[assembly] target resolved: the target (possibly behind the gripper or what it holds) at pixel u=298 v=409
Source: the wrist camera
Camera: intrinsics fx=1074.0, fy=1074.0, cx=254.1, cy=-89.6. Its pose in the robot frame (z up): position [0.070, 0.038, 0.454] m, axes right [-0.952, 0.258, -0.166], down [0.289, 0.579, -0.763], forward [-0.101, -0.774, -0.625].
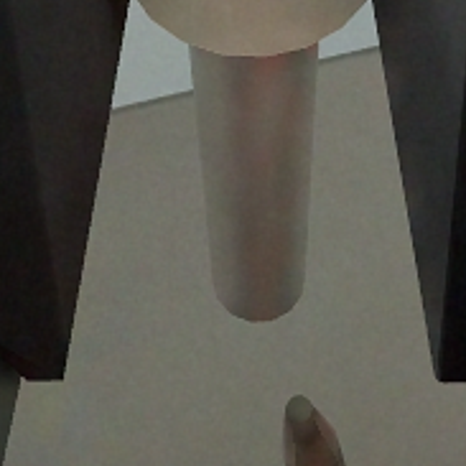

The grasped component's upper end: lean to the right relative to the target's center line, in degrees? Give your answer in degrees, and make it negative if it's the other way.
6

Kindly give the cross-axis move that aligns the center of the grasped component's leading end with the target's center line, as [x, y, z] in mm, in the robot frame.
[0.0, 4.3, 0.0]

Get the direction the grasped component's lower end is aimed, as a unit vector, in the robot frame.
[0.11, -0.19, -0.98]

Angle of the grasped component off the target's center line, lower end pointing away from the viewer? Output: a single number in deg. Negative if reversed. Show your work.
If it were straight, the grasped component would be seen about 33° from end-on
It's seen about 23° from end-on
Its upper end leans 33 - 23 = 10° toward the viewer, so its lower end points away from the viewer
Answer: 10

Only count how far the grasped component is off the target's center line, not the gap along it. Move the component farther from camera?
No

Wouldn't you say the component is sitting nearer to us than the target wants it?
No
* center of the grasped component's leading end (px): [258, 276]
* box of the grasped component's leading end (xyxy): [212, 232, 305, 322]
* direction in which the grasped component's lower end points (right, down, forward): [0.01, 0.67, 0.74]
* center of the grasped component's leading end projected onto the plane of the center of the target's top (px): [290, 381]
